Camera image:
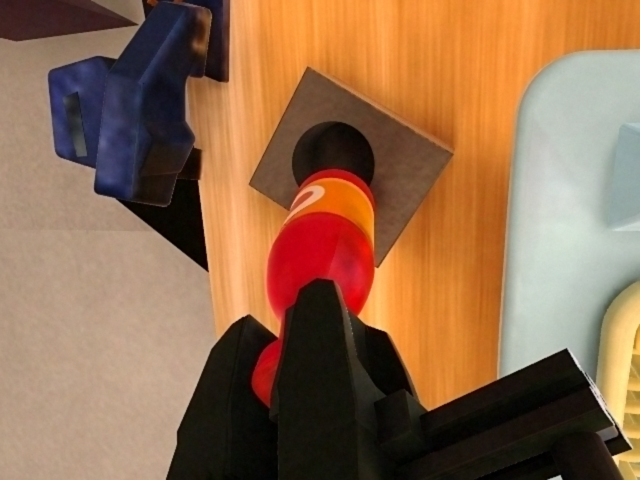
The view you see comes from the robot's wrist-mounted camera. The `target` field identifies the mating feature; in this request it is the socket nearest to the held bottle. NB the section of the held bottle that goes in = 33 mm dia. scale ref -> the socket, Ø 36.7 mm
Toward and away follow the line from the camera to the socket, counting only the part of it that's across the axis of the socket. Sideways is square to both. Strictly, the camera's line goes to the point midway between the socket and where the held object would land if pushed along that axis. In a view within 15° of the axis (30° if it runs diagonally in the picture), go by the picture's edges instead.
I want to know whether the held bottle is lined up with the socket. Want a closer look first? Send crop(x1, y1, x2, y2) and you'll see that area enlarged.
crop(180, 60, 440, 320)
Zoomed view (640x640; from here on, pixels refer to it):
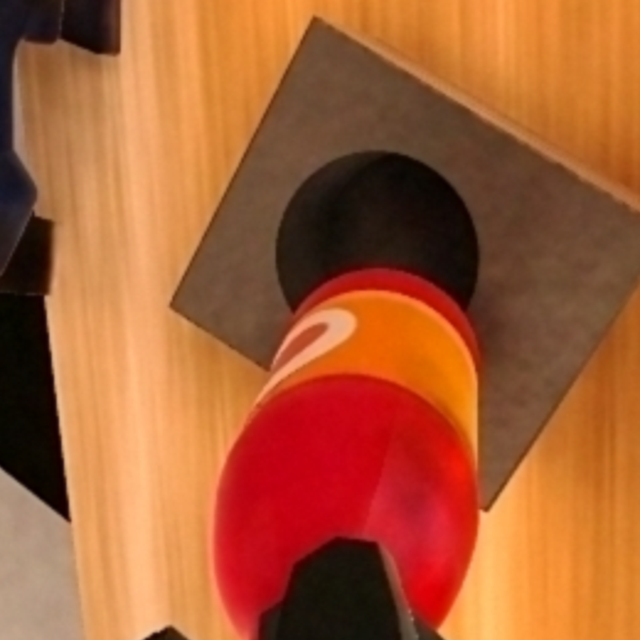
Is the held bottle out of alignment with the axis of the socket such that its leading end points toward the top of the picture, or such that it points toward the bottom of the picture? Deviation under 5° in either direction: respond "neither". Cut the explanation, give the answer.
Up
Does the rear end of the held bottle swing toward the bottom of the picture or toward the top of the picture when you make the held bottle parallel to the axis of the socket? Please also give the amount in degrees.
14° up
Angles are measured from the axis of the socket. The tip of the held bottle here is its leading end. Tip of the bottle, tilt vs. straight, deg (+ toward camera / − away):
-4°
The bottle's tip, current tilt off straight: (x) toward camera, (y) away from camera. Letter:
y
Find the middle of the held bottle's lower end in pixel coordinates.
(380, 361)
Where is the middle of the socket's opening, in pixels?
(374, 259)
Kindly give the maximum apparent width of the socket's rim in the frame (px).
212
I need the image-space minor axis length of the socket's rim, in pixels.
202
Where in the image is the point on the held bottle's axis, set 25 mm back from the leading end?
(367, 421)
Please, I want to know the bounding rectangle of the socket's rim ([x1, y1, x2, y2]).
[275, 150, 479, 362]
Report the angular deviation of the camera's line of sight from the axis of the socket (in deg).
16
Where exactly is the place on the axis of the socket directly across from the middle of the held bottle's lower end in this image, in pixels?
(357, 265)
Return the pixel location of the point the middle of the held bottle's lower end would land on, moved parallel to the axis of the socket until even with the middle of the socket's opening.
(396, 350)
